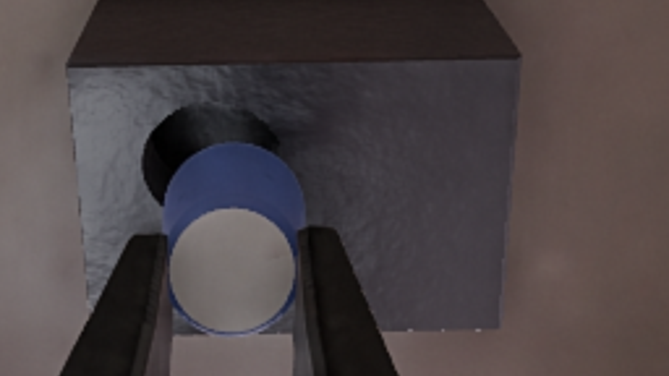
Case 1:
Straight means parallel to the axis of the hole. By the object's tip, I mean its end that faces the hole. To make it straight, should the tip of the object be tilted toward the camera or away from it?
The tip should be tilted 14° toward the camera.
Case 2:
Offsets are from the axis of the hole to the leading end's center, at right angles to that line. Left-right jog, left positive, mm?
3.6 mm
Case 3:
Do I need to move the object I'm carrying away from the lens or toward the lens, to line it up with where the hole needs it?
I need to move it toward the lens.
